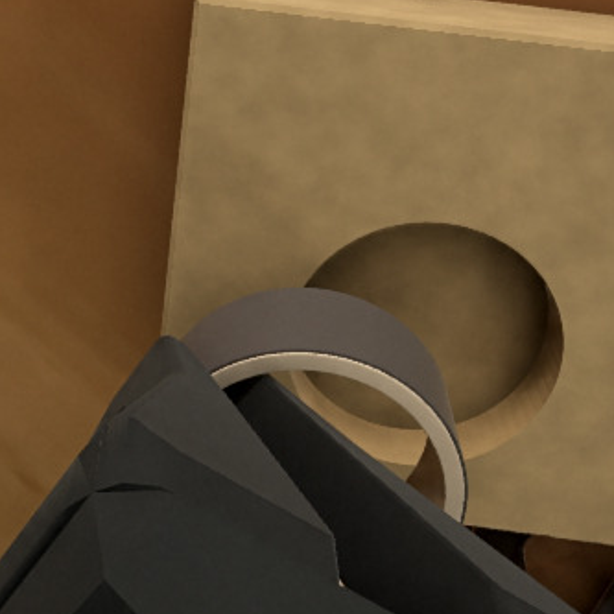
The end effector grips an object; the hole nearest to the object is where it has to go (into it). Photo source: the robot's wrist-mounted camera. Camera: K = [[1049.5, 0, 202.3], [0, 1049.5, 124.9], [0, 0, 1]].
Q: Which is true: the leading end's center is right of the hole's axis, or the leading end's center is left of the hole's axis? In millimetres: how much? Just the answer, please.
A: Left, 20.4 mm
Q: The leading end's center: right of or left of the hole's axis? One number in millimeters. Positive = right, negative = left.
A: -20.4
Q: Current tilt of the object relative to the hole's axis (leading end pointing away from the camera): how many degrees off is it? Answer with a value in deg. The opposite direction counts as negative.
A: -1
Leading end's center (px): (301, 417)
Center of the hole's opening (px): (423, 348)
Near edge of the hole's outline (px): (410, 222)
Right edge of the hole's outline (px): (563, 335)
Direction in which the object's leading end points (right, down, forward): [0.09, -0.32, 0.94]
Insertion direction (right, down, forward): [0.08, -0.30, 0.95]
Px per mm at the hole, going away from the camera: 5.4
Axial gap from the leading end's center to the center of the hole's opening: 17.4 mm
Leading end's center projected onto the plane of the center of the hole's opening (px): (300, 359)
